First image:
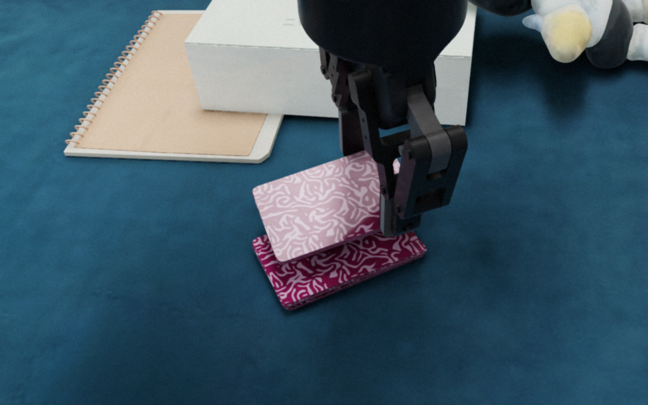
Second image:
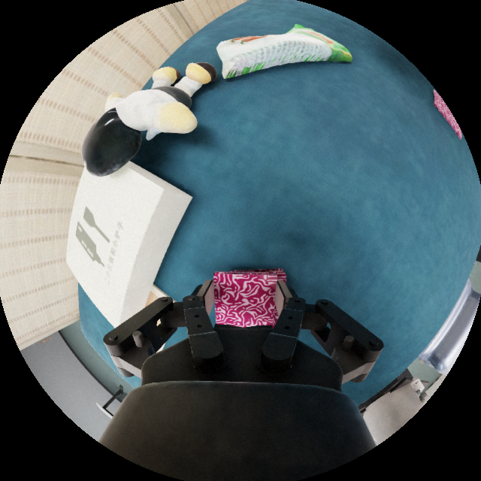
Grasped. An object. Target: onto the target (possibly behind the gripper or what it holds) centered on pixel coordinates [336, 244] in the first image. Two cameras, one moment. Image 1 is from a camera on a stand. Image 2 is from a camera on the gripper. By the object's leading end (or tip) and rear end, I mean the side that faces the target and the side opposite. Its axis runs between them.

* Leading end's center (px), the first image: (336, 203)
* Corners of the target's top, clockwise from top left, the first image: (250, 239), (382, 191), (427, 250), (283, 306)
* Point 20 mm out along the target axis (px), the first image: (333, 220)
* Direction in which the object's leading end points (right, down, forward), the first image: [0.11, 0.61, 0.79]
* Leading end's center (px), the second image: (243, 311)
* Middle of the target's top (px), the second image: (259, 309)
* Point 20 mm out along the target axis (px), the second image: (256, 319)
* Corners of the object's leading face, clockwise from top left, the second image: (213, 270), (276, 272), (268, 341), (217, 340)
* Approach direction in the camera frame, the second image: [0.20, -0.14, 0.97]
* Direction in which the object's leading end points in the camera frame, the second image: [0.04, -0.20, 0.98]
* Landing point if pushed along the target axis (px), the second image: (246, 303)
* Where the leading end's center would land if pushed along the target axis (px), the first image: (339, 226)
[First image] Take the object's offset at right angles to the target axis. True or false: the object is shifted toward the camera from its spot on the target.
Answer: False
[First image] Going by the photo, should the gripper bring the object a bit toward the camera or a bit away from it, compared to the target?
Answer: A bit toward the camera, 15 mm.
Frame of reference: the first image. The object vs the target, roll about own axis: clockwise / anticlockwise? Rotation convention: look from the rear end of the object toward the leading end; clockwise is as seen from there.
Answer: Clockwise
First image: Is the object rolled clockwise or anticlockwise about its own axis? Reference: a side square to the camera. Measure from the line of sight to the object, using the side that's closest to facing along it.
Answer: Anticlockwise
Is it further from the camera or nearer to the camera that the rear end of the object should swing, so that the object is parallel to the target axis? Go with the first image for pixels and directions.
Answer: Further
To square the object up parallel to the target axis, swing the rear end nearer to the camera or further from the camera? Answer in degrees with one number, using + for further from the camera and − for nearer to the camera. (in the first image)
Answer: +10
